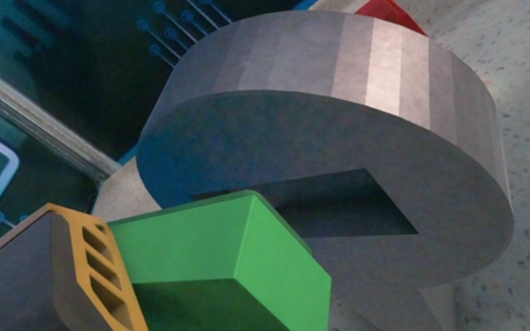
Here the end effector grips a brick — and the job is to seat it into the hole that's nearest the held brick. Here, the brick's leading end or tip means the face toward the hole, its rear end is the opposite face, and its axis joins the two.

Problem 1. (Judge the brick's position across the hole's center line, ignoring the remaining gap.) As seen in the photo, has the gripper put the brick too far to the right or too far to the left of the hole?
It has put it too far to the left.
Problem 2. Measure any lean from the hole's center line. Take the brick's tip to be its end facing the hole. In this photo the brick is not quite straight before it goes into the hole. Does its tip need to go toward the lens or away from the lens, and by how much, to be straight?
Toward the lens, 6°
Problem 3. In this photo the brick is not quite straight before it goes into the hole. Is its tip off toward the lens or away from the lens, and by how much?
Away from the lens, 6°
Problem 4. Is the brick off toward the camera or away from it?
toward
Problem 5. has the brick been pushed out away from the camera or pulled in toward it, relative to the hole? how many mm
pulled in toward the camera, 16 mm
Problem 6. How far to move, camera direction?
16 mm away from the camera.
